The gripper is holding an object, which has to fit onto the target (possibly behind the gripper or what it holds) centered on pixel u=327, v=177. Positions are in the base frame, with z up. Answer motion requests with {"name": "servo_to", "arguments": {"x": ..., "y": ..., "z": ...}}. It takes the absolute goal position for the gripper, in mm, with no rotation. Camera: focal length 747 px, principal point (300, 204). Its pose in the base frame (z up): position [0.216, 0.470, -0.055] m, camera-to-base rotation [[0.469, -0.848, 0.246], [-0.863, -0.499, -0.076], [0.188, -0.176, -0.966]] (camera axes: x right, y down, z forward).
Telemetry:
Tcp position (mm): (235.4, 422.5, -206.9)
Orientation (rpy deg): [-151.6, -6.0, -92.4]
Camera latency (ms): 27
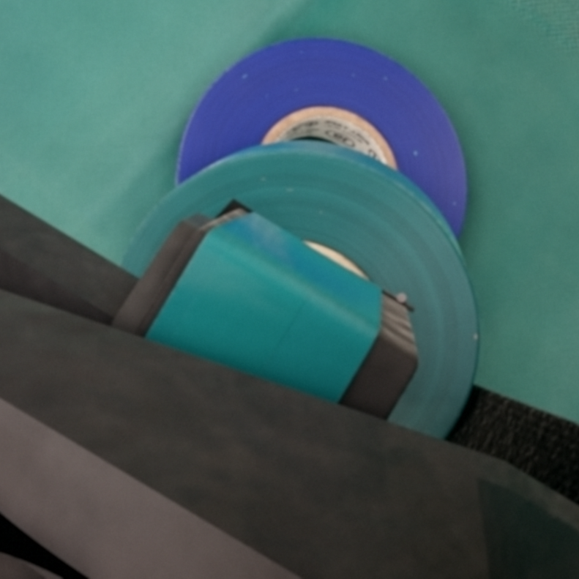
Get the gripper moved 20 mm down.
{"name": "servo_to", "arguments": {"x": 235.4, "y": 422.5, "z": -226.9}}
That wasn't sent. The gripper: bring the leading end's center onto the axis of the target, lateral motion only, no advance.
{"name": "servo_to", "arguments": {"x": 269.4, "y": 428.6, "z": -206.9}}
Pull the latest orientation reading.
[-151.6, -6.0, -92.4]
